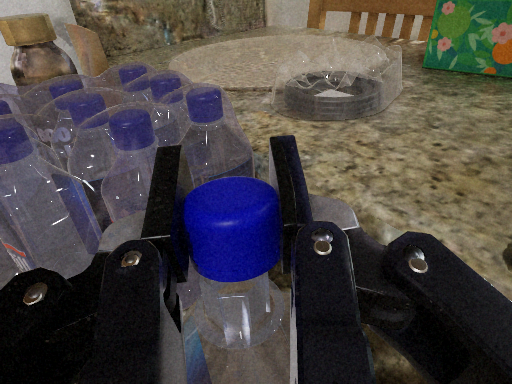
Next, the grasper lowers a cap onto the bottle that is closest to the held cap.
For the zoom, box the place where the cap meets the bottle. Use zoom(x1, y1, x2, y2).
zoom(170, 130, 370, 330)
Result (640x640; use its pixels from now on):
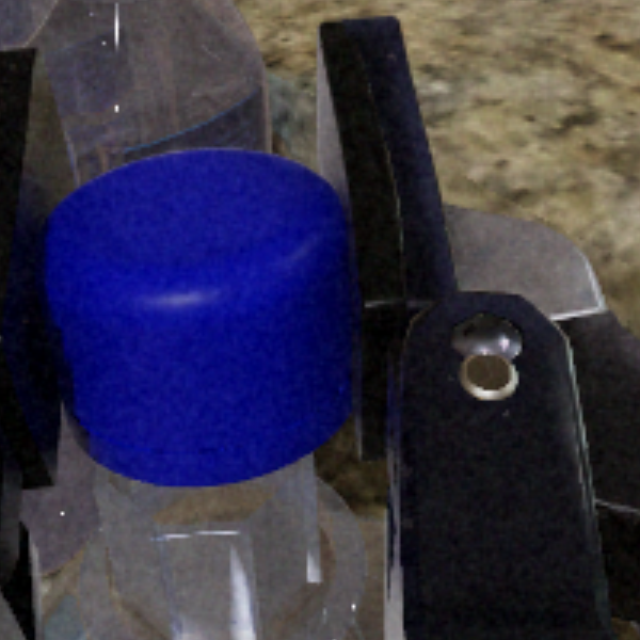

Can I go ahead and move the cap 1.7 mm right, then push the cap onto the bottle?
Not yet. That move goes the wrong way. Tilt the cap's back end 7 degrees towards the camera, pivoting on its leading end. Move the cap 1.7 mm left. Then slide it straight on.

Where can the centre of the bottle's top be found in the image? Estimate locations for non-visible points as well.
(204, 445)

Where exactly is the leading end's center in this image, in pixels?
(214, 385)

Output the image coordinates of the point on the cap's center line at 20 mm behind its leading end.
(187, 208)

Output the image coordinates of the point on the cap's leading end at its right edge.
(358, 362)

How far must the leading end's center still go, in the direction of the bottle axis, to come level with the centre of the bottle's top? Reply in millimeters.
8.2 mm

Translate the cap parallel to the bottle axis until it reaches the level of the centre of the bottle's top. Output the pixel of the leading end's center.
(221, 443)
